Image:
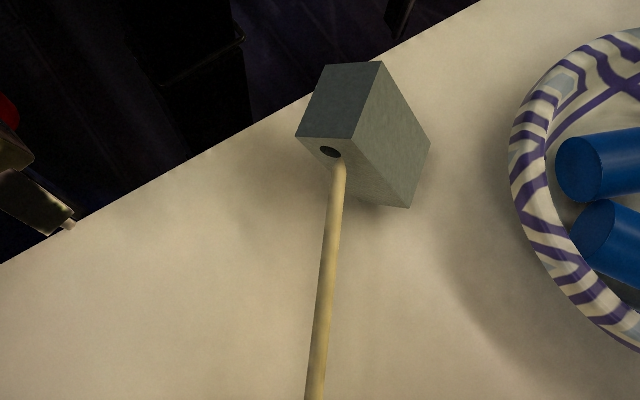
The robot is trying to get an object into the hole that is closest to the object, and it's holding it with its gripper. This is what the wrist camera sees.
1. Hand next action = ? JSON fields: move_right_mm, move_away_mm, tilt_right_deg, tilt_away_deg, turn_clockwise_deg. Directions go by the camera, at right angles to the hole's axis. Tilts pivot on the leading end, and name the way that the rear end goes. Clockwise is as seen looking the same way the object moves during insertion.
{"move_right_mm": -4.3, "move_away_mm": 2.2, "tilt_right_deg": -14, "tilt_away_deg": 2, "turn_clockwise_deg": 0}
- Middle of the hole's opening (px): [330, 151]
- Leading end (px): [340, 158]
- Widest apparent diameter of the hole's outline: 23 px
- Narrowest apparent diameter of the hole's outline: 9 px
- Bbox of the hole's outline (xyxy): [319, 145, 341, 157]
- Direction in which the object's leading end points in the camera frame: [0.12, -0.94, 0.32]
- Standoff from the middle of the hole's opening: 1.9 mm
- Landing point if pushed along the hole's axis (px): [342, 154]
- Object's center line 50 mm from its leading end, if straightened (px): [289, 288]
